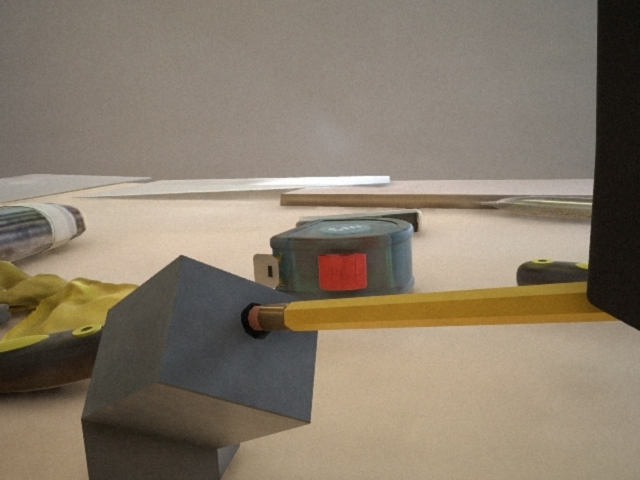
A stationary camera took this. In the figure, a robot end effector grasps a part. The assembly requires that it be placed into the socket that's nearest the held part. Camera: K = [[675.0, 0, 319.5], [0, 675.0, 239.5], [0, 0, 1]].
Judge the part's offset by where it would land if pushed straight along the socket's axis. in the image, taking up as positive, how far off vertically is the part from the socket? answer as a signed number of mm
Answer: +0.8 mm
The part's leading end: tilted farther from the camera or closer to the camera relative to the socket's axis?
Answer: closer
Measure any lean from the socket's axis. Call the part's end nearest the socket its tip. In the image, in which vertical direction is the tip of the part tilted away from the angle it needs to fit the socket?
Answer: Up
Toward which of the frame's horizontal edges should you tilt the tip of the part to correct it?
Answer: Toward the bottom edge
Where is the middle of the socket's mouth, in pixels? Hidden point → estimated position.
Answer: (257, 321)
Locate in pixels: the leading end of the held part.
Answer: (256, 318)
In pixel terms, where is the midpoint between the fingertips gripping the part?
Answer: (627, 303)
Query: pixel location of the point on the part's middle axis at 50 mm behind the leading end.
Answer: (404, 311)
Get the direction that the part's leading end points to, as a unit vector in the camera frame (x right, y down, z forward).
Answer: [-0.75, 0.11, 0.65]
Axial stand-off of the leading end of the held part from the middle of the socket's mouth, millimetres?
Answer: 1.1 mm
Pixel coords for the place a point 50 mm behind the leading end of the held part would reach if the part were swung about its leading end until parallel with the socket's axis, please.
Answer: (371, 259)
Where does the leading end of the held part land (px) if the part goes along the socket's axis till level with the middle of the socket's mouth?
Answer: (254, 319)
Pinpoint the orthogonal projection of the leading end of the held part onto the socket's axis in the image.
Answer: (259, 319)
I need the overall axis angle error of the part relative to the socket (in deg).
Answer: 17 degrees
